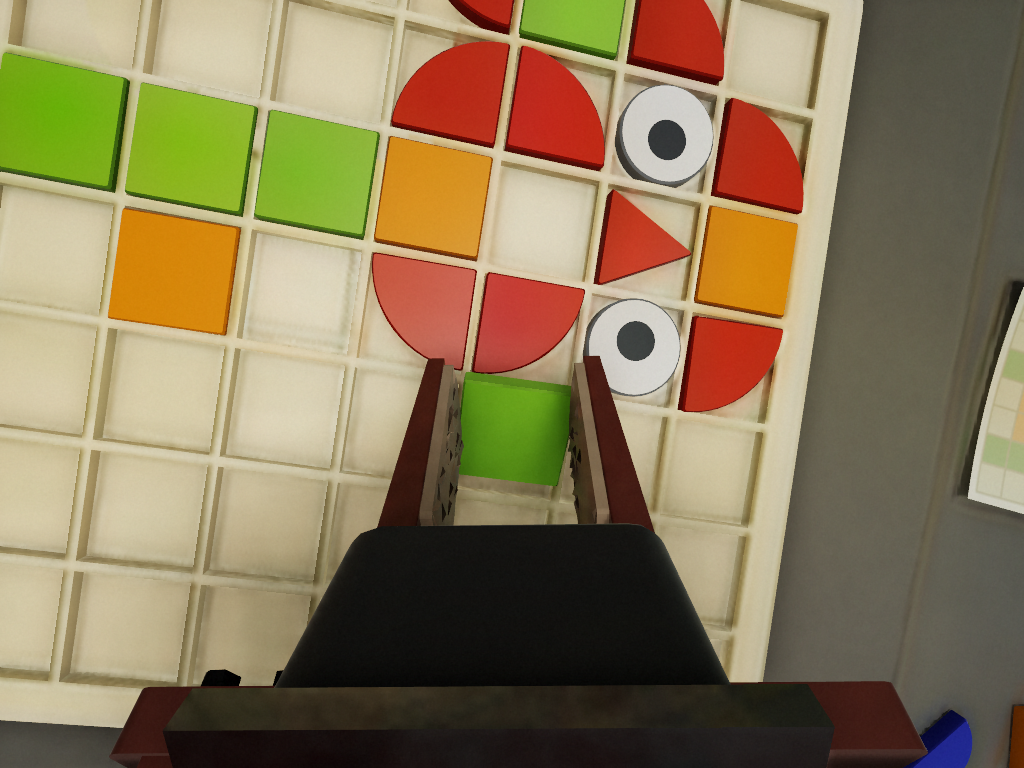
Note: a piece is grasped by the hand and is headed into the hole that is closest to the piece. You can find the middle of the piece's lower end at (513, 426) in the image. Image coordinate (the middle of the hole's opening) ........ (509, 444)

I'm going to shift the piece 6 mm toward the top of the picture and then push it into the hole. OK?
No. That move goes the wrong way. Swing the piece's back end 7° right and 26° toward the top of the picture, pivoting on its leading end. Roll it 2° clockwise, as seen from its back end. Move the piece 6 mm toward the bottom of the picture. Then push it straight in.

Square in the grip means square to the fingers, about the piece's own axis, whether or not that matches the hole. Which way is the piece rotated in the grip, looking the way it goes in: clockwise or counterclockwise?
clockwise

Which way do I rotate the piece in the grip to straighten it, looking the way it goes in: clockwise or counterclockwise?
counterclockwise

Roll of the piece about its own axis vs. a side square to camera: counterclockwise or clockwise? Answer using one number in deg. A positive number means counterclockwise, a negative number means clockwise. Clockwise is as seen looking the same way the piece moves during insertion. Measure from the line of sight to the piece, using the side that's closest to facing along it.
-8

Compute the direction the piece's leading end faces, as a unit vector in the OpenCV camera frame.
[0.01, -0.46, 0.89]

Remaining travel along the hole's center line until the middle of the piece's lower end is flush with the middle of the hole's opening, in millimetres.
Hard to tell from nearly end-on: probably 6 to 21 mm. A side view would settle it.

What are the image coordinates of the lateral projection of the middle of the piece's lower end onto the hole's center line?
(514, 449)

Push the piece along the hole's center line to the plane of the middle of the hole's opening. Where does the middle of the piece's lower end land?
(508, 423)

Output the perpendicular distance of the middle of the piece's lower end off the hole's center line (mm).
6
